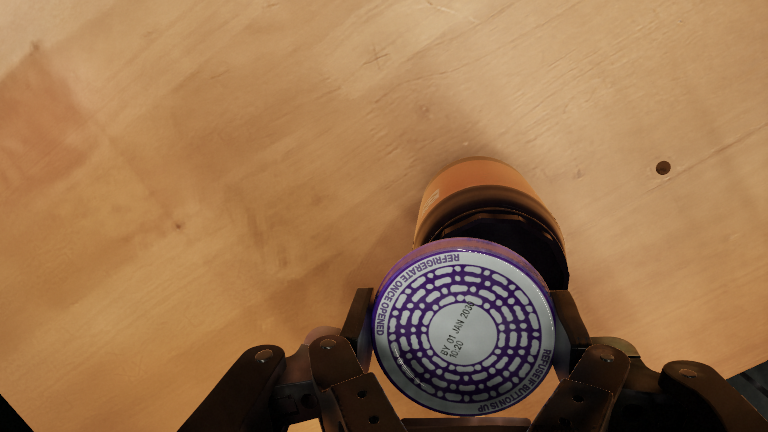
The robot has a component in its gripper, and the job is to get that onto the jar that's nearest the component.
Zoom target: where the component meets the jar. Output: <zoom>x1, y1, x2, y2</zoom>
<zoom>290, 62, 660, 432</zoom>
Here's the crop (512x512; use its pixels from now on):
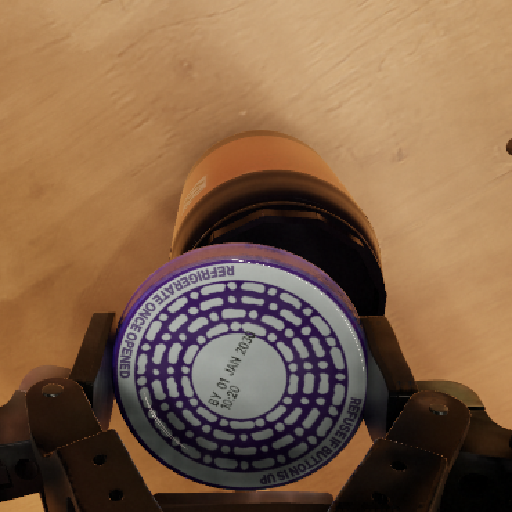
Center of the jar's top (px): [282, 311]
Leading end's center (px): [237, 362]
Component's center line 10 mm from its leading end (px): [238, 380]
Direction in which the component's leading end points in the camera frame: [0.13, -0.25, 0.96]
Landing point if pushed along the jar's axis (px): [235, 325]

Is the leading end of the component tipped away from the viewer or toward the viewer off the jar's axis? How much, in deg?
Away, 1 degree

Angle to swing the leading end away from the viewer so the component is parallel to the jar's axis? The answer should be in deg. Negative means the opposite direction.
-1

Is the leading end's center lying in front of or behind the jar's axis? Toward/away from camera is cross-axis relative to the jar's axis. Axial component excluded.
Behind

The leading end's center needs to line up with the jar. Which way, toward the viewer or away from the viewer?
Toward
